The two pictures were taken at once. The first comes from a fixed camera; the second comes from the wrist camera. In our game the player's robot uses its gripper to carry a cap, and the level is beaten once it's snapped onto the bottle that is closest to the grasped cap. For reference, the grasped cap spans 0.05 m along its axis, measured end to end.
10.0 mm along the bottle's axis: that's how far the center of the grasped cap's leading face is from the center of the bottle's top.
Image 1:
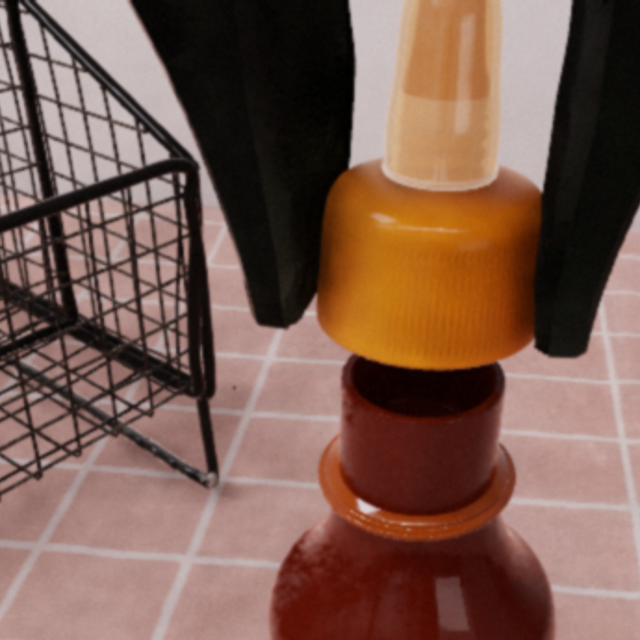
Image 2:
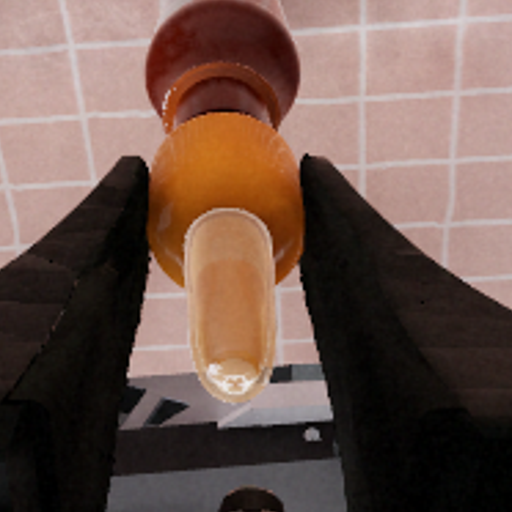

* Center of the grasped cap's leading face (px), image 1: (428, 316)
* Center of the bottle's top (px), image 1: (423, 374)
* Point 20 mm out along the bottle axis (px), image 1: (429, 254)
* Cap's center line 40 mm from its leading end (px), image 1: (444, 32)
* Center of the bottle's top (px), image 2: (222, 154)
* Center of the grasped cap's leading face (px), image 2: (224, 179)
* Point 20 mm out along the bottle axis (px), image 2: (223, 209)
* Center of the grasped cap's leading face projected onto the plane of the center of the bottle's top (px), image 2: (224, 154)
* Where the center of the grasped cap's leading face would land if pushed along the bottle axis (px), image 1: (425, 374)

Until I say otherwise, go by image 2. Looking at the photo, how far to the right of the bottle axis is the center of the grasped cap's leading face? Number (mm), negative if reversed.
0

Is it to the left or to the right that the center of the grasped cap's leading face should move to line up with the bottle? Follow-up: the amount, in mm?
0 mm

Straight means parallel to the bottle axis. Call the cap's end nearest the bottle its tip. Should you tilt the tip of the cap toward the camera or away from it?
toward

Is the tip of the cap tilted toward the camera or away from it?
away
